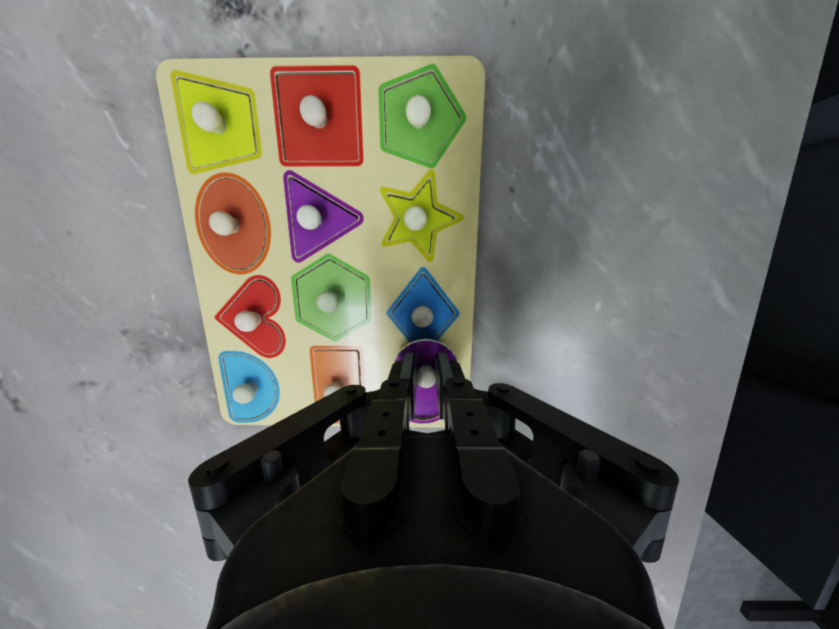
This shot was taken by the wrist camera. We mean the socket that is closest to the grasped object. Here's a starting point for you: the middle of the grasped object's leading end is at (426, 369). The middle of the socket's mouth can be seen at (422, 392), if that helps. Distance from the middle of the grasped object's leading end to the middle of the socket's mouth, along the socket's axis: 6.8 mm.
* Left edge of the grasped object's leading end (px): (393, 369)
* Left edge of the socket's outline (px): (391, 392)
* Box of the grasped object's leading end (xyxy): [394, 338, 458, 397]
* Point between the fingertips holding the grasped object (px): (425, 372)
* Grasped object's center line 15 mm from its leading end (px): (426, 380)
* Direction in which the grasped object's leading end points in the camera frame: [0.03, -0.24, 0.97]
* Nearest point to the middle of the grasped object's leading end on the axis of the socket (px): (422, 398)
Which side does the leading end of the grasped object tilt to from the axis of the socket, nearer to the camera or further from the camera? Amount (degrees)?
Nearer, 1°
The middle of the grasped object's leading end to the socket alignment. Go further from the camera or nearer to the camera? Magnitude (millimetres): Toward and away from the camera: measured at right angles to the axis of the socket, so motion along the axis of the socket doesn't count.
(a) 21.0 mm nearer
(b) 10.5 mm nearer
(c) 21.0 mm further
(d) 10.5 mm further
c
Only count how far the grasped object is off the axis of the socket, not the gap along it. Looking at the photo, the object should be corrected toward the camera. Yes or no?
No
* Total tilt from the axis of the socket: 1°
